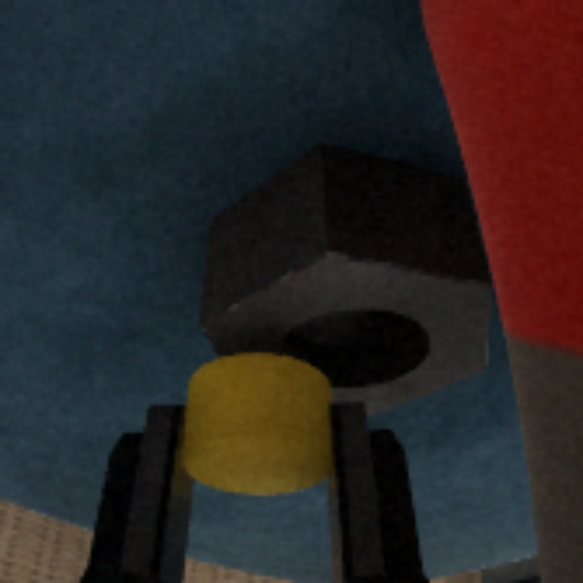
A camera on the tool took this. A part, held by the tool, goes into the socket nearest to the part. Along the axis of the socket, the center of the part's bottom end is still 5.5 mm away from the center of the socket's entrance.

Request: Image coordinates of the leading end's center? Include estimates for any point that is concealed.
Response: (259, 389)
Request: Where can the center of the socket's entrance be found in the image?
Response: (354, 352)
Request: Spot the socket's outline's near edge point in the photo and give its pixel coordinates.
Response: (359, 309)
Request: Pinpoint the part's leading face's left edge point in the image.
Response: (189, 389)
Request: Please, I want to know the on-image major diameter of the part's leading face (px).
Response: 142 px
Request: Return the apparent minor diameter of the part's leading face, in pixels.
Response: 68 px
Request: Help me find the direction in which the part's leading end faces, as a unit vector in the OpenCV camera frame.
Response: [0.05, -0.72, 0.69]
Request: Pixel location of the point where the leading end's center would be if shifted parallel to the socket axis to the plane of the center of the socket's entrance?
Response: (260, 366)
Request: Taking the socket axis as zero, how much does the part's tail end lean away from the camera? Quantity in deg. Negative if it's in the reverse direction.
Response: -1
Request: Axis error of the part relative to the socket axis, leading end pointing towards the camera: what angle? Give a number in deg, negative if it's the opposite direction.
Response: -1
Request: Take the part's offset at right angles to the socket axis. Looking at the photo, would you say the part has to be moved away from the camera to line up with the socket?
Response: No
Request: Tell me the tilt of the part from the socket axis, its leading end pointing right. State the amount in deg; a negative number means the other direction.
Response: 0
